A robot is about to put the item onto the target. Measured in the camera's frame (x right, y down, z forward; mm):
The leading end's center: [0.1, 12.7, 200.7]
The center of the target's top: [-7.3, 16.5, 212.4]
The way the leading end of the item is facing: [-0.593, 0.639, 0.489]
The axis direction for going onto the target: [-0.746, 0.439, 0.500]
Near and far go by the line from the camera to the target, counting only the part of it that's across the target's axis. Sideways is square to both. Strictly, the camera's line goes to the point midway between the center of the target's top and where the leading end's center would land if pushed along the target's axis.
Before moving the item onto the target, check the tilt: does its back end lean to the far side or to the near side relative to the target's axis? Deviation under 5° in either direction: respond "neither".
neither
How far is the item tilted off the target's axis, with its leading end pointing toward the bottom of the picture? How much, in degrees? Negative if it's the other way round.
14.4
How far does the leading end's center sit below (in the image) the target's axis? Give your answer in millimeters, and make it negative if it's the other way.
0.9
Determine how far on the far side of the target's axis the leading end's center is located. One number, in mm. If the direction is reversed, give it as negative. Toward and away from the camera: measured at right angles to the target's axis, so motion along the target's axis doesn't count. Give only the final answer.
-5.9
